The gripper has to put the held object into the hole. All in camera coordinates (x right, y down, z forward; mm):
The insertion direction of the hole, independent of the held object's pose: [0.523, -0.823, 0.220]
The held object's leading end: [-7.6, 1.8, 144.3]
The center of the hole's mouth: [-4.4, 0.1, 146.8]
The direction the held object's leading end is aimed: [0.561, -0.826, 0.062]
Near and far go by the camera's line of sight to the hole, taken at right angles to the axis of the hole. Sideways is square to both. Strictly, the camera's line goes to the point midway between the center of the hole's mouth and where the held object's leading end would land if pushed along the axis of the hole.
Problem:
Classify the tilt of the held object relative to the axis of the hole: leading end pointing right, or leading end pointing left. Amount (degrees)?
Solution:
right, 1°

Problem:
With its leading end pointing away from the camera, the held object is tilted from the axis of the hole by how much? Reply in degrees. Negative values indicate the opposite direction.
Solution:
-9

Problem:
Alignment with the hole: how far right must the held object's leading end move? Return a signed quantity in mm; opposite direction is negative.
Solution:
2

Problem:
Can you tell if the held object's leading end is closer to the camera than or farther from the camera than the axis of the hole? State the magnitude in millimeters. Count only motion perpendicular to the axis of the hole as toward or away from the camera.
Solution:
closer, 2 mm
